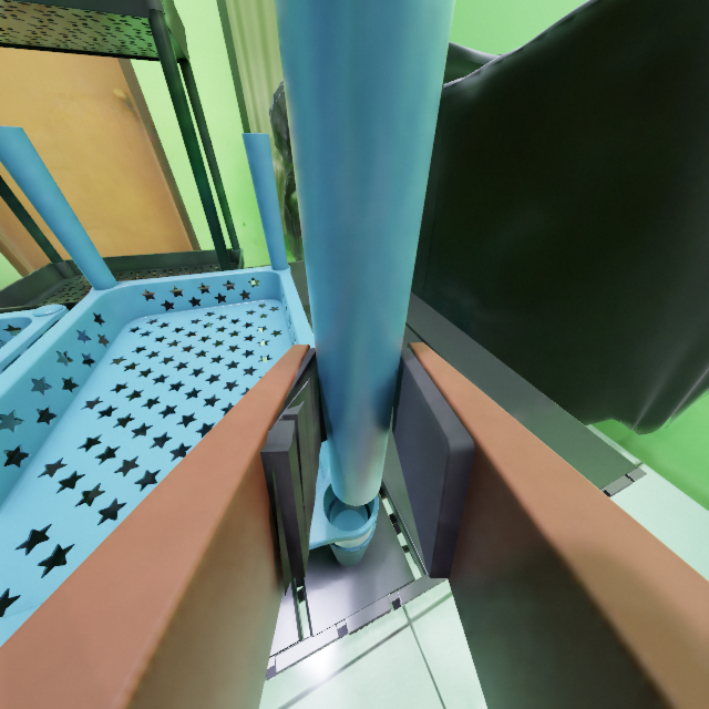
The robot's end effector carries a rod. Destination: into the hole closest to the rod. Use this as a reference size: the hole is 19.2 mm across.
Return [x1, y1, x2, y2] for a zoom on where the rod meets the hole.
[220, 380, 470, 630]
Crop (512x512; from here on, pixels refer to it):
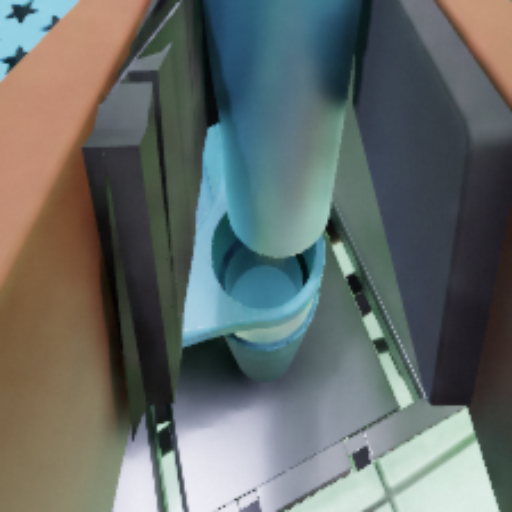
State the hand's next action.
Swing the rod's rear end 6 deg towards the camera, pivoting on its leading end. Shift the rod 3 mm left and 2 mm towards the camera. Then push it straight in.
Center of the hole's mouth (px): (263, 246)
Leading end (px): (278, 207)
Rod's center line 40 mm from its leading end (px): (281, 40)
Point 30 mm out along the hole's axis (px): (262, 169)
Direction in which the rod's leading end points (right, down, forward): [-0.01, 0.83, 0.56]
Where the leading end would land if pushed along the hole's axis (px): (277, 236)
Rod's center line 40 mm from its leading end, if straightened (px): (282, 65)
